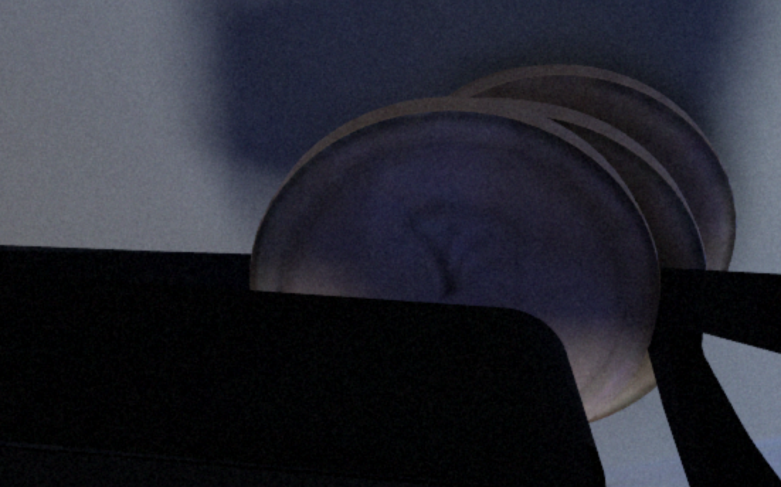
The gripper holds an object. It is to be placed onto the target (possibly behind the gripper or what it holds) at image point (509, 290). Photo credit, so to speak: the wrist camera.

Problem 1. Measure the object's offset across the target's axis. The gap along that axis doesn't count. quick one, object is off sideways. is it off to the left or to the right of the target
to the left
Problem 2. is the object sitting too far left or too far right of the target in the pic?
too far left
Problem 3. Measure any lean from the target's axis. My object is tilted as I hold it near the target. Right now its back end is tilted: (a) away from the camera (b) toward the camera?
b
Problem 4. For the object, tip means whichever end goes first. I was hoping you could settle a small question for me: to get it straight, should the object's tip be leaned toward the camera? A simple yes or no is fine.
Yes
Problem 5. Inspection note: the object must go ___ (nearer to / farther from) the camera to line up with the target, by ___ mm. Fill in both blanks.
Farther from, 3.4 mm
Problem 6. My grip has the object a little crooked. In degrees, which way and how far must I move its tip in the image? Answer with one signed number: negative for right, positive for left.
-5°
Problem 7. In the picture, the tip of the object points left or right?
left
